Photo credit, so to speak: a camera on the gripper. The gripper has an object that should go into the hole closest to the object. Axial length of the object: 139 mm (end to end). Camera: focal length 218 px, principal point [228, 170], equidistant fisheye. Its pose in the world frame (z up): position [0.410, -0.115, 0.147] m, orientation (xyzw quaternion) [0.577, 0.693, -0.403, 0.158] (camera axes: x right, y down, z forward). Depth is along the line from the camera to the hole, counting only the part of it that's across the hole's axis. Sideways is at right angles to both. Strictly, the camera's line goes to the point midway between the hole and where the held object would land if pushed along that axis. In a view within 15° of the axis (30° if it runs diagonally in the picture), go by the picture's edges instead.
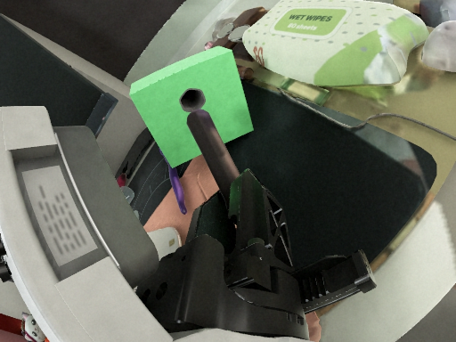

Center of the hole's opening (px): [192, 100]
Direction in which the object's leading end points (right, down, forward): [-0.42, -0.82, 0.40]
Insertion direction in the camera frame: [-0.34, -0.59, 0.73]
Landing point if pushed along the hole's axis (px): [188, 102]
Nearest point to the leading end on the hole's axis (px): [200, 113]
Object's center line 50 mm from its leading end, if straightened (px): [215, 149]

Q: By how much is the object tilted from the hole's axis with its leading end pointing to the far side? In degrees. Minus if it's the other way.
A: -23

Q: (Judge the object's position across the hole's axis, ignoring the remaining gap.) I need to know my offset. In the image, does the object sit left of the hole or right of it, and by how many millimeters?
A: Left of it, 4 mm

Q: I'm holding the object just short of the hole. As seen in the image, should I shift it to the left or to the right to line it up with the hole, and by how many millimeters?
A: To the right, 4 mm

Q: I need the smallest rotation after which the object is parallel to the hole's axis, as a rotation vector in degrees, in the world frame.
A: [16, -13, 12]

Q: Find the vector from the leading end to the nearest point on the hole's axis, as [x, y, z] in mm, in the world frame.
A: [-2.7, 2.2, -1.9]

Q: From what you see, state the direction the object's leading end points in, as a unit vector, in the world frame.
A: [-0.73, -0.58, 0.35]
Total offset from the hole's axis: 4 mm
